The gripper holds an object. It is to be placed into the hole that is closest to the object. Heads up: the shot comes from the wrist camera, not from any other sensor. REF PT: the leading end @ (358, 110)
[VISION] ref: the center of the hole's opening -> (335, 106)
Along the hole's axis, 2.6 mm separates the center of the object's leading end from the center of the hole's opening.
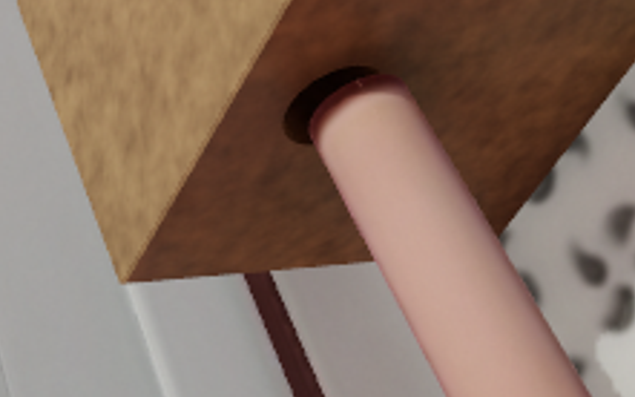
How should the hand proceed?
Tilt the object's rear end 2° toward the camera, pivoting on its leading end. Move the object 3 mm left. Then push it straight in.
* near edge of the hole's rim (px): (318, 77)
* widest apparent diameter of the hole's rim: 114 px
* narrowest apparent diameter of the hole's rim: 63 px
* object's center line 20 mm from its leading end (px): (422, 225)
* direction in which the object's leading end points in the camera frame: [-0.42, -0.67, 0.62]
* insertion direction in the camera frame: [-0.42, -0.64, 0.65]
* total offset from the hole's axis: 3 mm
